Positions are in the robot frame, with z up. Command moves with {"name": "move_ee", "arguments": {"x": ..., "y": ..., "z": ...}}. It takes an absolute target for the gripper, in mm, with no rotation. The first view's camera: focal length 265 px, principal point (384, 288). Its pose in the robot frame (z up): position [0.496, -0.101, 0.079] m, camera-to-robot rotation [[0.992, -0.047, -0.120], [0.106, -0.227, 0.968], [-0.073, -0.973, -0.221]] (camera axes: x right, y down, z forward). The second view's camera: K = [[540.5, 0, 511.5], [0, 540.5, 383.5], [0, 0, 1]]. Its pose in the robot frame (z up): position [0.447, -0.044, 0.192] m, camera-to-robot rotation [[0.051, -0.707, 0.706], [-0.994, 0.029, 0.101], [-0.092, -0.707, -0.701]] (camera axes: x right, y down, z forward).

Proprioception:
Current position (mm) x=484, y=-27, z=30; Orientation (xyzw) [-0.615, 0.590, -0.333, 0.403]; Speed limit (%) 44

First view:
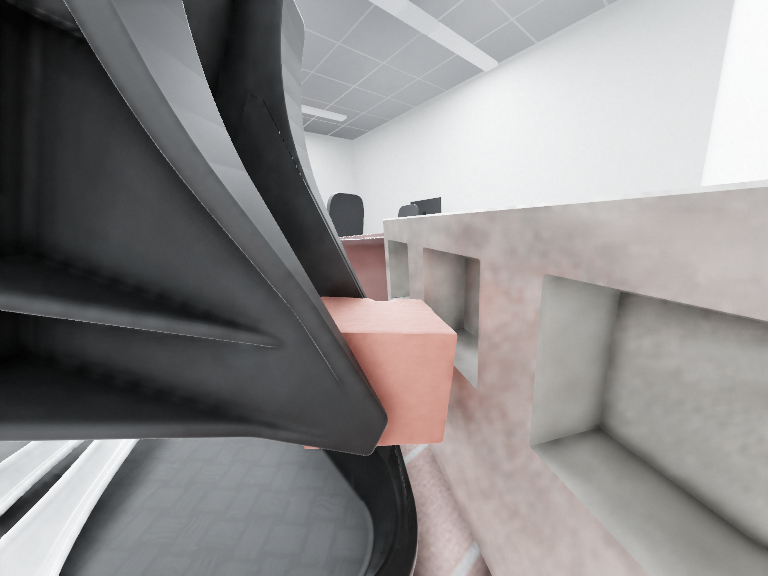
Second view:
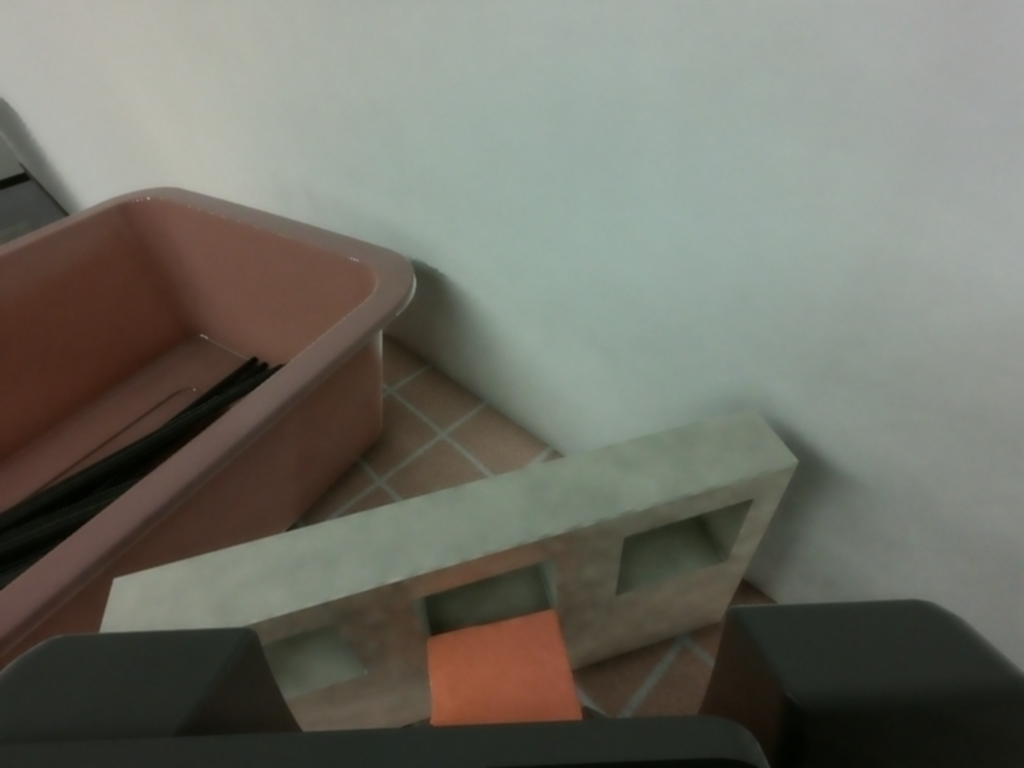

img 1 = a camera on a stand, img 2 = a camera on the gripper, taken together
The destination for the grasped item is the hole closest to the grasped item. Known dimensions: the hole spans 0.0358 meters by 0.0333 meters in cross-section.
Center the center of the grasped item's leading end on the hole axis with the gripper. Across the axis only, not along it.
{"name": "move_ee", "arguments": {"x": 484, "y": -28, "z": 47}}
